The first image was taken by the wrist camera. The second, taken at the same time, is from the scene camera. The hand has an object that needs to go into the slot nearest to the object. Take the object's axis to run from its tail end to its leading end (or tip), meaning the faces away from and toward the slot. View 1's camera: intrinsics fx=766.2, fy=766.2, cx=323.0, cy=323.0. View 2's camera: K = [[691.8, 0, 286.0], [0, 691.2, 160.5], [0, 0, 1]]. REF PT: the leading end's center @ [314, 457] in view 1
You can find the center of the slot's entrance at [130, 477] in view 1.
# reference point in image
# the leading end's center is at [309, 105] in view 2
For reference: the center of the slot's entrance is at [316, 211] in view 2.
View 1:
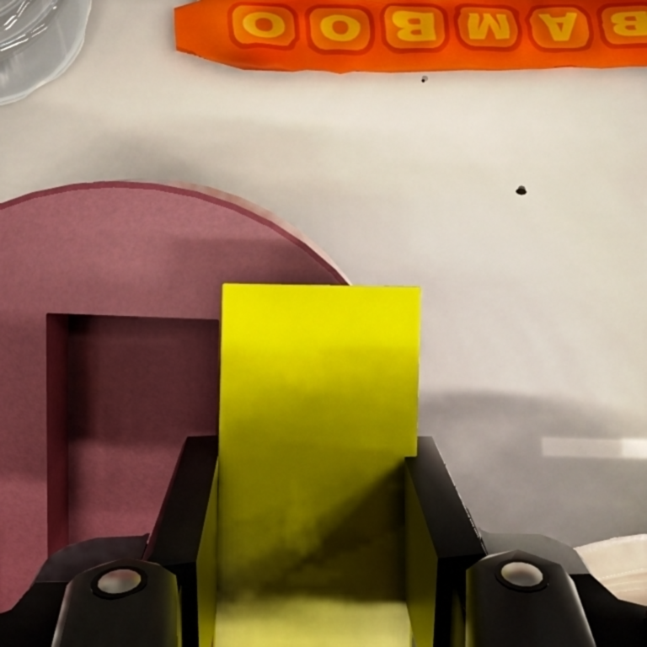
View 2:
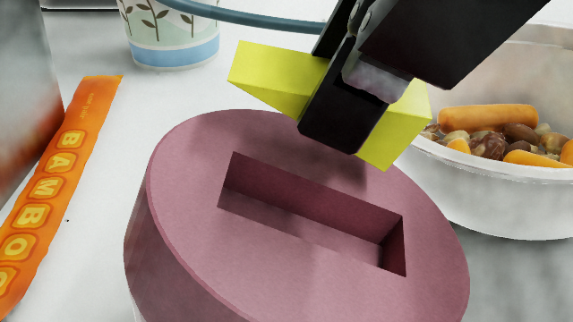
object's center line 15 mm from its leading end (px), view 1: [318, 512]
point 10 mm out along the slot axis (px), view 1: [120, 500]
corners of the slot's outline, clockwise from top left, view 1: [44, 311], [219, 319], [208, 627], [48, 624]
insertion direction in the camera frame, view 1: [-0.07, -0.20, 0.98]
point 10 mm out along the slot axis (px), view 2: [328, 188]
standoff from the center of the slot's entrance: 16.9 mm
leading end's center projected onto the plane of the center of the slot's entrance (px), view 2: [291, 143]
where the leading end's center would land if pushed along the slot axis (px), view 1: [309, 423]

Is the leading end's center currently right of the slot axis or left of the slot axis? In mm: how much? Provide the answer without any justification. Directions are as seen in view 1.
30.9 mm right

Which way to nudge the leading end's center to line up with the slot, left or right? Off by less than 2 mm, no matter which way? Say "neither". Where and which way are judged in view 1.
left

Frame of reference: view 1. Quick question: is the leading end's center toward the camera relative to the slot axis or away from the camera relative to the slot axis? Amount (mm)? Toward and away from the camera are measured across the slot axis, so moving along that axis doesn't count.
15.9 mm toward

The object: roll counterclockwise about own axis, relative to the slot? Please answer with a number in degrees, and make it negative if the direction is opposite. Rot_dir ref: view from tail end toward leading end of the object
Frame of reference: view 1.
2

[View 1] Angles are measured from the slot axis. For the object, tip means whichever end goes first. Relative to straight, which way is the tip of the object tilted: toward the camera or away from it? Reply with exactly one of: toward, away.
toward

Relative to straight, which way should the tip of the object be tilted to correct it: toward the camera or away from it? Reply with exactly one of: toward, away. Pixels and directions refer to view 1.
away
